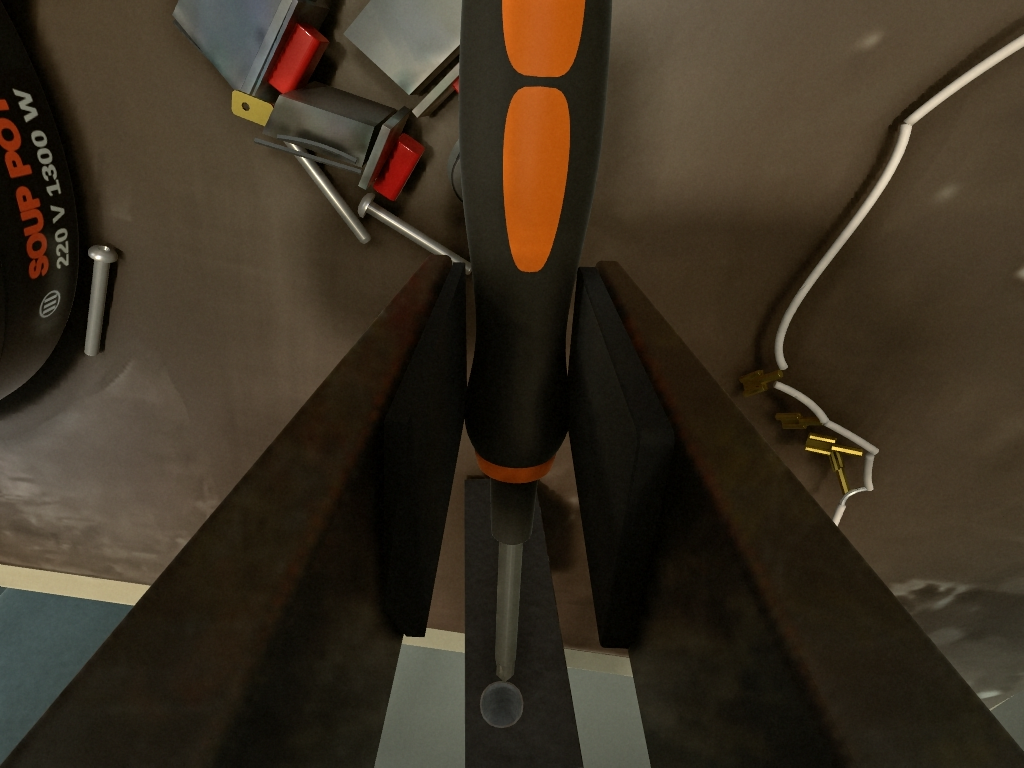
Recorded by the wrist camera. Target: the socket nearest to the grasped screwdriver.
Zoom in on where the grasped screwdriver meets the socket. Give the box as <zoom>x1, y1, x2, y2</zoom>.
<zoom>450, 610, 600, 760</zoom>
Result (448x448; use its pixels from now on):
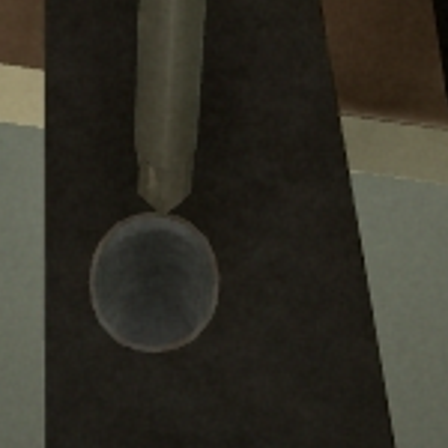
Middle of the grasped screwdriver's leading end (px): (162,209)
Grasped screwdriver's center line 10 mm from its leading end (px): (166,125)
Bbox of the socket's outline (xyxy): [94, 217, 214, 346]
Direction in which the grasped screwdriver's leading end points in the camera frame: [-0.04, 0.91, 0.42]
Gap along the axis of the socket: 12.3 mm
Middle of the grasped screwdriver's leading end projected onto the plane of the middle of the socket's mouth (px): (159,281)
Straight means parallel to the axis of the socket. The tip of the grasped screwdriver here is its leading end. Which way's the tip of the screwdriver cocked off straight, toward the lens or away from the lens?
Toward
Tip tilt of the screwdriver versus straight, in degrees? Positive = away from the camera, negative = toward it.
-9°
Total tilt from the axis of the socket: 9 degrees
